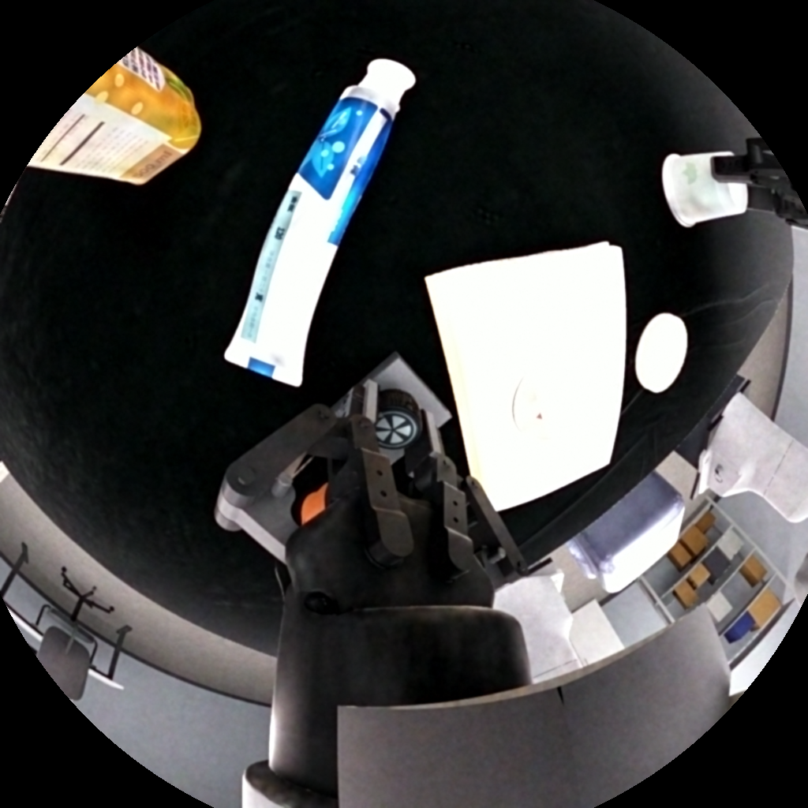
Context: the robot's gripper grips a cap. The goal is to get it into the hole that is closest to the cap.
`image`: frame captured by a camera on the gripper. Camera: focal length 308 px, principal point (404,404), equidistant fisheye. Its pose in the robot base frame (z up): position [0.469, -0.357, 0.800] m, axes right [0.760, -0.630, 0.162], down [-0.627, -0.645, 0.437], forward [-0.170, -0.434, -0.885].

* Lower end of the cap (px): (392,412)
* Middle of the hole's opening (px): (391,414)
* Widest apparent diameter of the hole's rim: 58 px
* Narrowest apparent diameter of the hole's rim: 50 px
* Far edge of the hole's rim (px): (397,438)
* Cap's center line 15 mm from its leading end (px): (393,428)
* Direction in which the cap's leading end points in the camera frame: [-0.04, -0.57, 0.82]
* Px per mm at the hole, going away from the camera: 1.4
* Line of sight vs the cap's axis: 36 degrees
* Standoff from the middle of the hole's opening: 15.2 mm
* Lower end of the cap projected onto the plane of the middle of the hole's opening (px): (389,400)
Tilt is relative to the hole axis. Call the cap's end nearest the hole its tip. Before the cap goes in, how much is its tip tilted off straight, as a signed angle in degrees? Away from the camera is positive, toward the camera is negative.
-7°
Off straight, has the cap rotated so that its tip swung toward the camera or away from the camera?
Toward the camera
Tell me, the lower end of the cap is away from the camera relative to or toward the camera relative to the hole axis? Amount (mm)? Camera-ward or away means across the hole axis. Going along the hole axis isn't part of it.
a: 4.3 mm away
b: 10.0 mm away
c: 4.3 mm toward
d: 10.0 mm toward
d
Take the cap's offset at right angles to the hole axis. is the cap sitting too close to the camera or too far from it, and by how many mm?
too close to the camera, 10.0 mm
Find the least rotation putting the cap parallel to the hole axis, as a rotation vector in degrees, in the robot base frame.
[-2, 11, 0]
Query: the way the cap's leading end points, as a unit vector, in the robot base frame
[0.19, 0.04, -0.98]
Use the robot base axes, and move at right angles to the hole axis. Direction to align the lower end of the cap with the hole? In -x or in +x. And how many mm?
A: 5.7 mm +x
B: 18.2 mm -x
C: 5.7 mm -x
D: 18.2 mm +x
C
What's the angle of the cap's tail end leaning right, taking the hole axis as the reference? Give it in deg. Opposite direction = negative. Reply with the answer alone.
-9
